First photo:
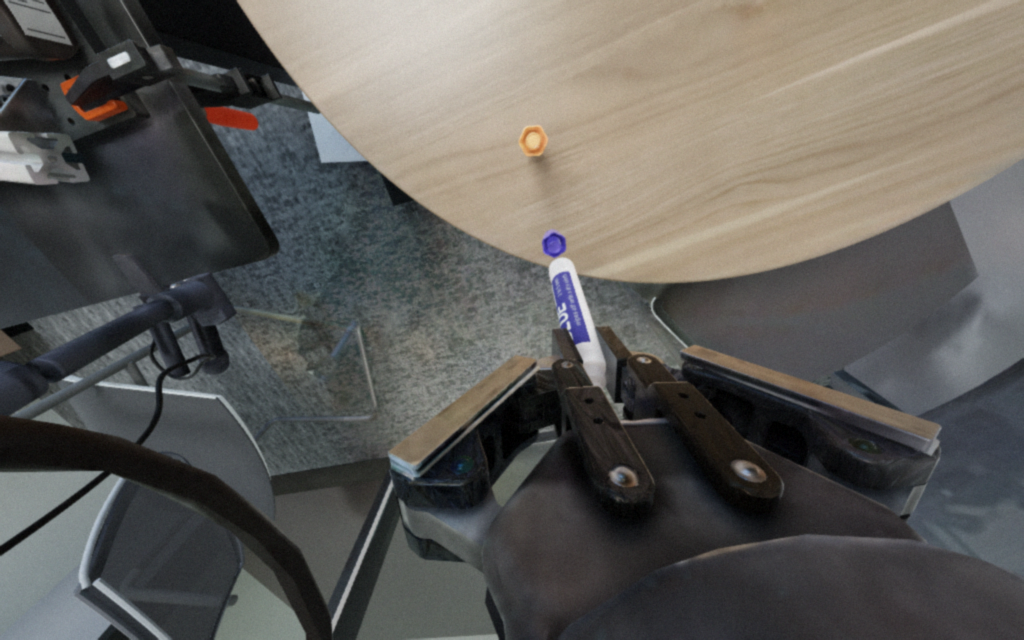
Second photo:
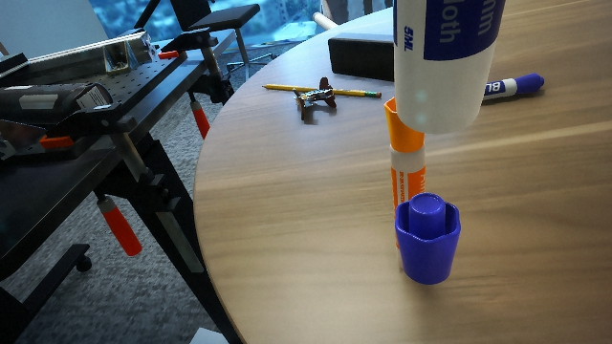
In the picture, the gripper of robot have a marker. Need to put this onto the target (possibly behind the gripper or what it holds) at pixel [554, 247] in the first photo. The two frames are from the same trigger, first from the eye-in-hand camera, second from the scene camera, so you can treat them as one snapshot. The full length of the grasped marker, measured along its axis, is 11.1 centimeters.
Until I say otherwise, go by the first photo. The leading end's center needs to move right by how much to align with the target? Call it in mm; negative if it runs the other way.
-0.5
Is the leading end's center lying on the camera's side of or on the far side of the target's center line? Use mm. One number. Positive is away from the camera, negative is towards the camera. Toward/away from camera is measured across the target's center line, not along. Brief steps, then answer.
The first photo: leading end at [561, 268], target at [554, 247]
The second photo: leading end at [436, 106], target at [426, 203]
Let g be the gap along the axis, d the offset away from the first photo's camera, and s the offset to the right in the first photo
s ≈ 0.5 mm
In the first photo it looks 14.8 mm out along the axis: 0.27 g + 0.96 d = 14.8
In the second photo it looks 20.9 mm out along the axis: 0.73 g - 0.67 d + 0.13 s = 20.9
Solving: g = 33.9 mm, d = 5.9 mm
So: 5.9
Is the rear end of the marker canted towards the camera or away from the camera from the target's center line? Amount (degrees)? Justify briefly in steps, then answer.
Leading end at [561, 268]
50 mm back along its center line: [574, 315]
If it were straight, that would be at [569, 298]
The difference has a component of 19.2 px away from the camera
At about 1.63 px/mm, that's 19.2 / 1.63 = 11.8 mm
Its rear end leans asin(11.8 / 50) = 14° that way, so its leading end points towards the camera
So: 14° away
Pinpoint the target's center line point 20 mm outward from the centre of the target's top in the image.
[556, 254]
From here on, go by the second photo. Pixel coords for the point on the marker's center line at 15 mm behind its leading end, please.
[442, 44]
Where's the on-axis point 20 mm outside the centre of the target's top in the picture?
[427, 145]
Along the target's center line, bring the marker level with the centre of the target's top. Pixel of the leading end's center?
[433, 217]
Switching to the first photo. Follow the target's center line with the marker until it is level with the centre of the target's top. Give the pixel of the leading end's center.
[557, 254]
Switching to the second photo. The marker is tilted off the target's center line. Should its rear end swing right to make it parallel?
no
